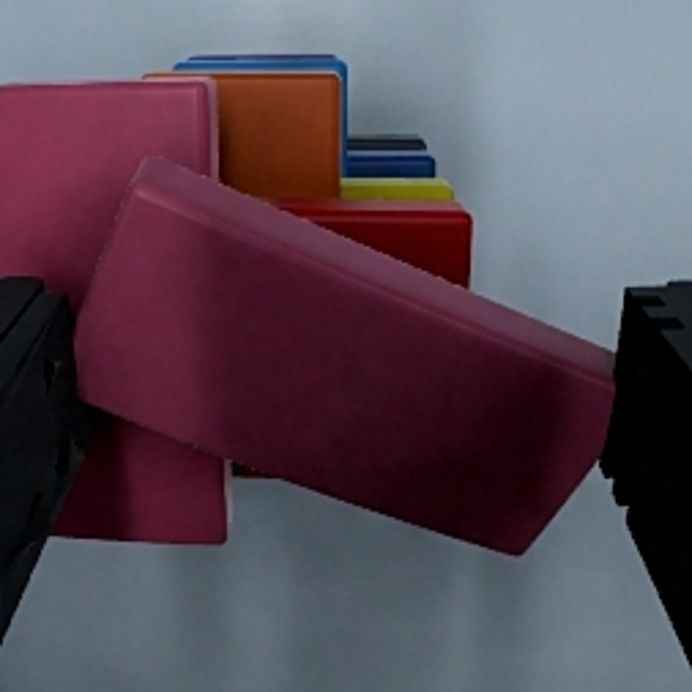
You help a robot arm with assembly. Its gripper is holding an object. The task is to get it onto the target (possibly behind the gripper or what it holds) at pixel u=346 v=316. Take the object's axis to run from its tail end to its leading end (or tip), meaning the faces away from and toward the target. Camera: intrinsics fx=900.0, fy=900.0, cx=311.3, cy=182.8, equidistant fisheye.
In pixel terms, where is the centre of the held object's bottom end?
[350, 355]
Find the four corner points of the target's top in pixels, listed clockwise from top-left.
[219, 207], [477, 212], [464, 415], [222, 412]
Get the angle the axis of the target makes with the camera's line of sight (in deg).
19°
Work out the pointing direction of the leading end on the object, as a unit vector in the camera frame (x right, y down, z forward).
[0.02, -0.37, 0.93]
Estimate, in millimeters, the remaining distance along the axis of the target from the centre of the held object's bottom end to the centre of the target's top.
9 mm
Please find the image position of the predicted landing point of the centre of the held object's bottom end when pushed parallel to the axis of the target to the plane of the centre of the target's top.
[348, 319]
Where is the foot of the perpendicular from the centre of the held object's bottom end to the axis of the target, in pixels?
[348, 352]
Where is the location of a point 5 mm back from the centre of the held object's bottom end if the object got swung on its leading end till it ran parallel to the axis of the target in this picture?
[351, 379]
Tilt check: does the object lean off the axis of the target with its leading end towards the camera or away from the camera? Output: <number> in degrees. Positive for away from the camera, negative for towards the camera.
-11
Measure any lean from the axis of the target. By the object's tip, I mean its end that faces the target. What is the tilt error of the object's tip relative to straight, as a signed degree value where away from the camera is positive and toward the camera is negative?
-11°
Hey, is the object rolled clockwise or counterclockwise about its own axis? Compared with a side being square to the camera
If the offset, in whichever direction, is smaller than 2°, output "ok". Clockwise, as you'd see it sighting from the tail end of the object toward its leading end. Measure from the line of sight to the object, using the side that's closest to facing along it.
clockwise
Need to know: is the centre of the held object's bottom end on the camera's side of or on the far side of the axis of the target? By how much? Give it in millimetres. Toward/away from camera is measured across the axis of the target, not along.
0 mm
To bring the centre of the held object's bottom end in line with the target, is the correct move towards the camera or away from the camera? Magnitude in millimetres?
0 mm
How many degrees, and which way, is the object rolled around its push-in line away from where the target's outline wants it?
24° clockwise.
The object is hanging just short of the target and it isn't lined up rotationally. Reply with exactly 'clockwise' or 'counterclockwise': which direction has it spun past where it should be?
clockwise
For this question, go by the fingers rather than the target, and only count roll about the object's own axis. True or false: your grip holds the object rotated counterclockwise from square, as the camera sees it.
False
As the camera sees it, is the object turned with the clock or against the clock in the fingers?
with
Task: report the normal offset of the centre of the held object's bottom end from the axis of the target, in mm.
0 mm
